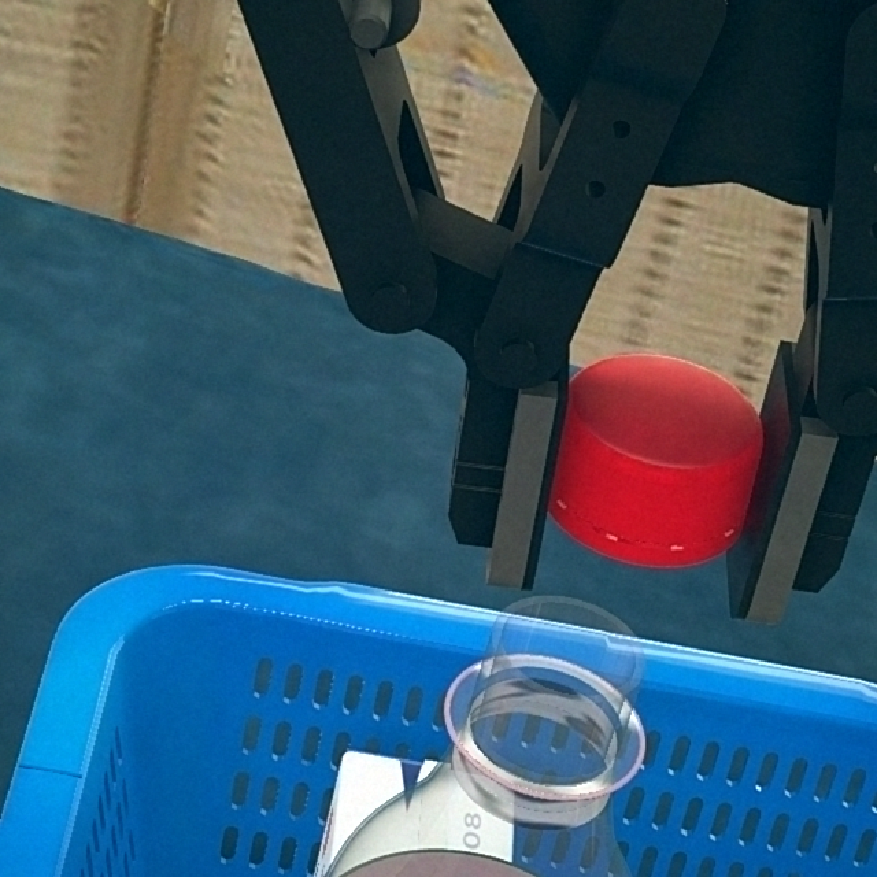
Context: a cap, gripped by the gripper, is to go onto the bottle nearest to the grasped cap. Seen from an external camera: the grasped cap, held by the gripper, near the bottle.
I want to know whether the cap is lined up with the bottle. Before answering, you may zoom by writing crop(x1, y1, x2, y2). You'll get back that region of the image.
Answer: crop(350, 390, 820, 860)
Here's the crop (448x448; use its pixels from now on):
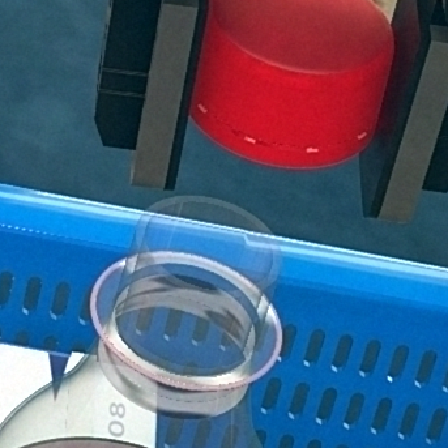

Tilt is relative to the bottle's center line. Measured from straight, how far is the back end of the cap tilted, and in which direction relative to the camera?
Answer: 2°, toward the camera

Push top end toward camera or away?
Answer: away

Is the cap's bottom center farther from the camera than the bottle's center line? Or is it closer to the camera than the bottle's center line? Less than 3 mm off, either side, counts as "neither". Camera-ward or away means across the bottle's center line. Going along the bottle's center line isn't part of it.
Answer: neither

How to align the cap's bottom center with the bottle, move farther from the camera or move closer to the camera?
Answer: farther

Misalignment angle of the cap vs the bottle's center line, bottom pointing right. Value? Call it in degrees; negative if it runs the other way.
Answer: 3

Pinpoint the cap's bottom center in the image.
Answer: (278, 104)

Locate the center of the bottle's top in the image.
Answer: (209, 245)

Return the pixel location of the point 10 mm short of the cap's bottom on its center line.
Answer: (291, 53)

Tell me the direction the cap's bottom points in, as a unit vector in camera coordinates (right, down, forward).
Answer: [-0.14, 0.79, 0.60]

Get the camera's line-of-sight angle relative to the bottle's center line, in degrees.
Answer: 51

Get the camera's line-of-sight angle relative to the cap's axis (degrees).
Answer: 53

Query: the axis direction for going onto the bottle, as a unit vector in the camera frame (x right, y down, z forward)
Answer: [-0.19, 0.79, 0.58]

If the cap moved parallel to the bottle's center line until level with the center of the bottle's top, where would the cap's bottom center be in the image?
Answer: (231, 255)

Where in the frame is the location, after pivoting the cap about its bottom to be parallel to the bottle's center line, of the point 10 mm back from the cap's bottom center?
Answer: (295, 53)

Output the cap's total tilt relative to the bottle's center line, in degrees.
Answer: 4
